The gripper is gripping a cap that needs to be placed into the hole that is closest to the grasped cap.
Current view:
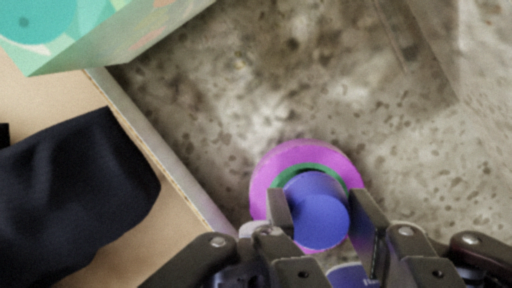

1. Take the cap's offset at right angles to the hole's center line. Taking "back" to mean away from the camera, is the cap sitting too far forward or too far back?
too far forward
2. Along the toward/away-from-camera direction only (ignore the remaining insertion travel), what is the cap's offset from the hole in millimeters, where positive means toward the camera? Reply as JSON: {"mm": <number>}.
{"mm": 4.4}
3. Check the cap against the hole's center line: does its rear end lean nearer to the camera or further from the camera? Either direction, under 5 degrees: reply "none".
none
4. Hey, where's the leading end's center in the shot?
(312, 202)
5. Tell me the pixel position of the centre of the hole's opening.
(307, 202)
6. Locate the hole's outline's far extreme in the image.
(318, 232)
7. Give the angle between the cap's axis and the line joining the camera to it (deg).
24
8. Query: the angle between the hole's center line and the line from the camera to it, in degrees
24
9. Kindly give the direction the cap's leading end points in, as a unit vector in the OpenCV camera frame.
[0.00, -0.25, 0.97]
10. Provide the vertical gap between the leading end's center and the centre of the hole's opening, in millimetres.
11.8
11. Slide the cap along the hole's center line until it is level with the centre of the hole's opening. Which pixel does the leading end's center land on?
(308, 193)
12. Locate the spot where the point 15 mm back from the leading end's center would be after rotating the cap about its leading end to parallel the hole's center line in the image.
(317, 216)
